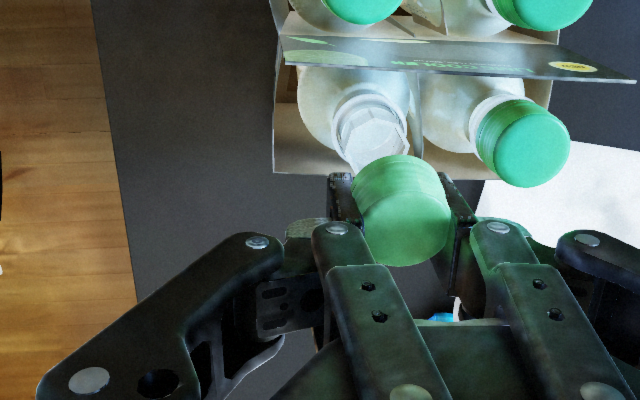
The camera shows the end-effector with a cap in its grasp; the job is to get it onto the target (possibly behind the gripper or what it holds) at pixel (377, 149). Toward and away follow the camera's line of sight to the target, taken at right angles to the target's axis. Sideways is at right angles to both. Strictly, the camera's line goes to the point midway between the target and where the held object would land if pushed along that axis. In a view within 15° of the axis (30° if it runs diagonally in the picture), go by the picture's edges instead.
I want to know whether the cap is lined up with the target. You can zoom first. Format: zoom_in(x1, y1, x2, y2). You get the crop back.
zoom_in(290, 100, 470, 280)
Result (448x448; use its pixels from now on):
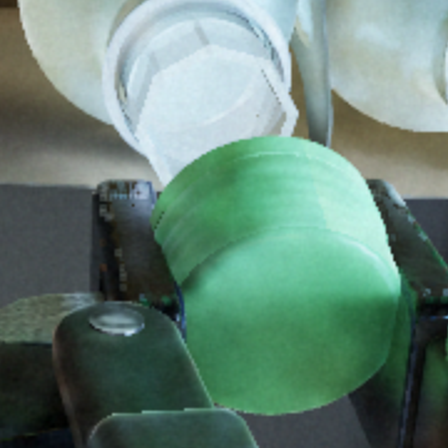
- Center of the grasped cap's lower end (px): [260, 233]
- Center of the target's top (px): [216, 123]
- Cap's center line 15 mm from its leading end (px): [282, 315]
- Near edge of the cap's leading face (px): [219, 145]
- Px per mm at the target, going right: 8.0
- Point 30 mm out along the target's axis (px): [256, 212]
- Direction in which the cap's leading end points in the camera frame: [-0.04, -0.58, 0.82]
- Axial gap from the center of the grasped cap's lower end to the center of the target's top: 23.3 mm
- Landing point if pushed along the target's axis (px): [229, 162]
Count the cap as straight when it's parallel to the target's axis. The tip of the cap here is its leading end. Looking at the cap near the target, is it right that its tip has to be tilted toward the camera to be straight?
No
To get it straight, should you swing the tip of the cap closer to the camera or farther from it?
farther
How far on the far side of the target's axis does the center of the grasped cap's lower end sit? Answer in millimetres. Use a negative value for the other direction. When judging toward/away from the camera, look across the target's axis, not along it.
5.6
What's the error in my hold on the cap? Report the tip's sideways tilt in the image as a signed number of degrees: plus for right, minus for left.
5.2°
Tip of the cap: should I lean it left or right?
Left.
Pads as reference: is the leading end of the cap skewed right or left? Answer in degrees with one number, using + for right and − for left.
-0.1
